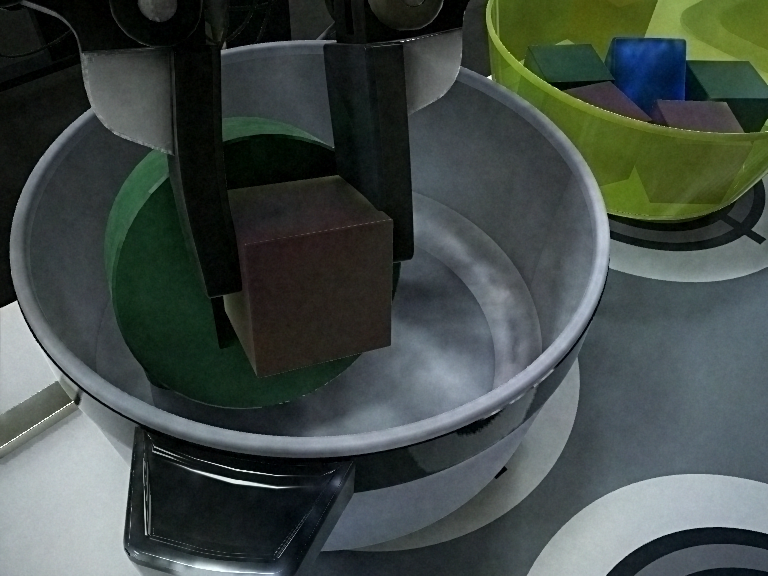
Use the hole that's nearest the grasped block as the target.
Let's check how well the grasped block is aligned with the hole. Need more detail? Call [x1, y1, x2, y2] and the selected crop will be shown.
[30, 0, 450, 420]
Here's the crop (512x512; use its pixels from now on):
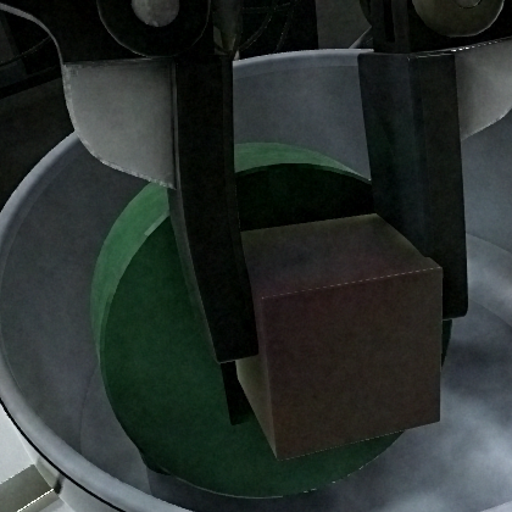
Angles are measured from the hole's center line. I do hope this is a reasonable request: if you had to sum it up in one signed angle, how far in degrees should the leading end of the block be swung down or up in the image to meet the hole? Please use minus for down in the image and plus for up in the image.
-3°
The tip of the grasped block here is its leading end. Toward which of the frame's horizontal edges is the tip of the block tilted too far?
Toward the top edge
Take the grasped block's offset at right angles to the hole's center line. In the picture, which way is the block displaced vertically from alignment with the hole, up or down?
Up
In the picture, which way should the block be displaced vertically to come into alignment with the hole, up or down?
Down
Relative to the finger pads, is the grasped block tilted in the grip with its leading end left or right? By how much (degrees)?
2 degrees left
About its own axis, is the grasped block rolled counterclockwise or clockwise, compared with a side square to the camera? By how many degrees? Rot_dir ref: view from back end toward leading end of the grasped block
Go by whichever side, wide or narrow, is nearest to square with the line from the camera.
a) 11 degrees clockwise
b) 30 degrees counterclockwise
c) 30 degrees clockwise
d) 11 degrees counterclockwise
c
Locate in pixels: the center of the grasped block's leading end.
[306, 296]
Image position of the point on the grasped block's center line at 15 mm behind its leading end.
[336, 335]
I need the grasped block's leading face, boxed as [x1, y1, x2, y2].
[219, 212, 380, 379]
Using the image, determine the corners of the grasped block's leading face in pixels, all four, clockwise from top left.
[219, 233], [376, 212], [380, 350], [237, 379]
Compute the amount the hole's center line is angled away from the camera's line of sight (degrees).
28
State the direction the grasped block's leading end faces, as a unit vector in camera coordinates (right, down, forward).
[-0.42, -0.43, 0.80]
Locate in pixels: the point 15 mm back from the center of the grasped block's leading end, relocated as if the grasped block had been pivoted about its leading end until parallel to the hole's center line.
[336, 329]
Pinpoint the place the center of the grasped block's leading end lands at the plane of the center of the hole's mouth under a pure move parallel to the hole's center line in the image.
[292, 281]
